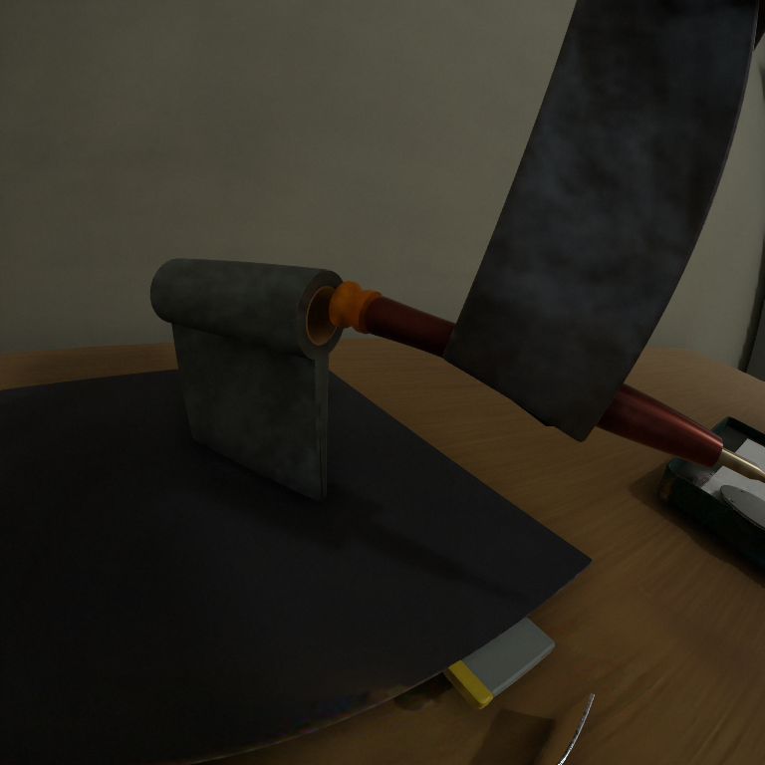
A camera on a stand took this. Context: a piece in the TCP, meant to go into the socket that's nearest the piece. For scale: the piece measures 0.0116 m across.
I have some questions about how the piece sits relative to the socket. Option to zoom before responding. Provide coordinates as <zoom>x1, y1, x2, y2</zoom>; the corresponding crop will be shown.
<zoom>250, 200, 490, 440</zoom>
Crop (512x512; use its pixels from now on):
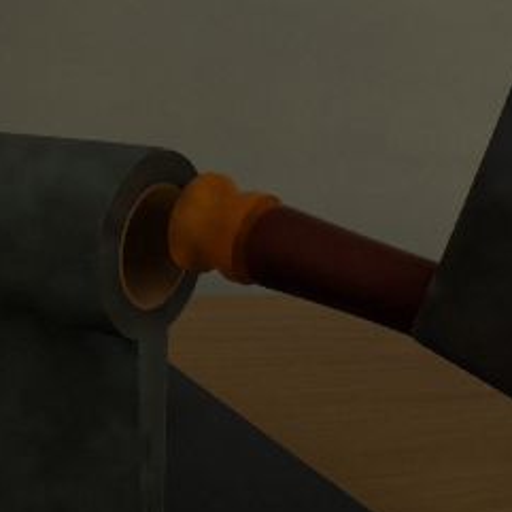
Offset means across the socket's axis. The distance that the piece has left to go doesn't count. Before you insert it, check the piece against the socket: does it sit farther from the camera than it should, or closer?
Farther
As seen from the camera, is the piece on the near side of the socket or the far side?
far
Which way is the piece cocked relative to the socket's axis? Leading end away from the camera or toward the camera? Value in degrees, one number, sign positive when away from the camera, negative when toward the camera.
4
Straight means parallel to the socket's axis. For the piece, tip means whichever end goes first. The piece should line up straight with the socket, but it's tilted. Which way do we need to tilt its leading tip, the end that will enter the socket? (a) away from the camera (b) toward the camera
b
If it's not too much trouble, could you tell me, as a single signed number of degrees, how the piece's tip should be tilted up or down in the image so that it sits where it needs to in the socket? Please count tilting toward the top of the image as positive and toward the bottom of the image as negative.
-7°
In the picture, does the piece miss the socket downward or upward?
It misses upward in the picture.
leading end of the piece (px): [197, 219]
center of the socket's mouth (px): [158, 246]
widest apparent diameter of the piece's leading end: 100 px
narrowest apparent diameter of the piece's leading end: 57 px
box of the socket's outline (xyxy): [122, 187, 189, 304]
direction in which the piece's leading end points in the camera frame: [-0.83, -0.37, 0.42]
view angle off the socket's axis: 57°
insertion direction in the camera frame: [-0.90, -0.24, 0.37]
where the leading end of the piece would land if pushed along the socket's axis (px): [180, 216]
